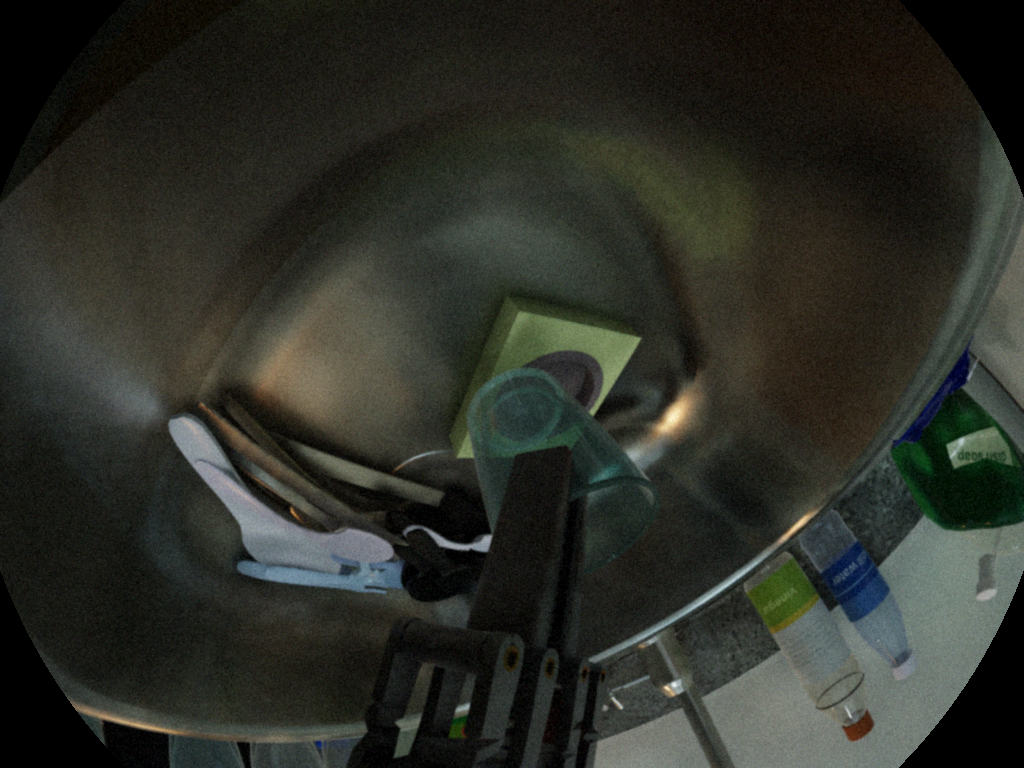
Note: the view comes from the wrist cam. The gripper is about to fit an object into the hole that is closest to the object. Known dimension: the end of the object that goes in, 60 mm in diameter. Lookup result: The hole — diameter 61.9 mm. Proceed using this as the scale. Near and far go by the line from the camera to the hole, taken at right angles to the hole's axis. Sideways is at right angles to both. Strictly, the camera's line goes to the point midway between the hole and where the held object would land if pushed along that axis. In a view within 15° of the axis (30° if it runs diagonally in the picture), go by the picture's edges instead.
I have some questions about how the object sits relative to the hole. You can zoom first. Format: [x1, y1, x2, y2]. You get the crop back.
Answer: [350, 290, 640, 580]
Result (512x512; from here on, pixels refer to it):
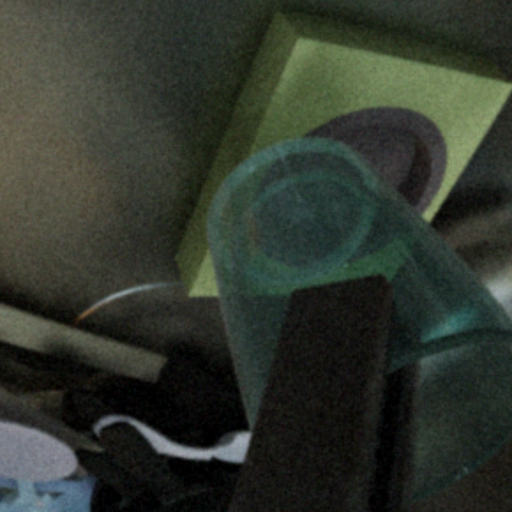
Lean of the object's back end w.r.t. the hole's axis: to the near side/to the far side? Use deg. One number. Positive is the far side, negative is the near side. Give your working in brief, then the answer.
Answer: Leading end at [293, 211]
50 mm back along its center line: [350, 320]
If it were straight, that would be at [355, 332]
The difference has a component of 11.8 px to the near side
At about 1.77 px/mm, that's 11.8 / 1.77 = 6.7 mm
Its back end leans asin(6.7 / 50) = 8° that way, so its leading end points to the far side
So: -8
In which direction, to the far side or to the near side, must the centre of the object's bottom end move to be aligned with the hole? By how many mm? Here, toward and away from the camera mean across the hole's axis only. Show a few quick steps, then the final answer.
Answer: Leading end at [293, 211], hole at [353, 195]
Gap along the axis ≈ 5.9 mm
Pushed straight in, it lands at [286, 199]
Its miss has a component of 29.3 px to the near side
Scale that way ≈ 1.91 px/mm
Offset = 29.3 / 1.91 = 15.3 mm
So: 15.3 mm to the far side
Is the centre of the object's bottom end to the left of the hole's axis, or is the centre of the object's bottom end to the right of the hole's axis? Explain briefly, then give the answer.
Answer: Leading end at [293, 211], hole at [353, 195]
Gap along the axis ≈ 5.9 mm
Pushed straight in, it lands at [286, 199]
Its miss has a component of 60.0 px left
Scale that way ≈ 2.95 px/mm
Offset = 60.0 / 2.95 = 20.3 mm
So: Left
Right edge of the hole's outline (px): [429, 151]
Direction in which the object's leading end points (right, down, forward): [-0.30, -0.54, 0.79]
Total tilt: 8°
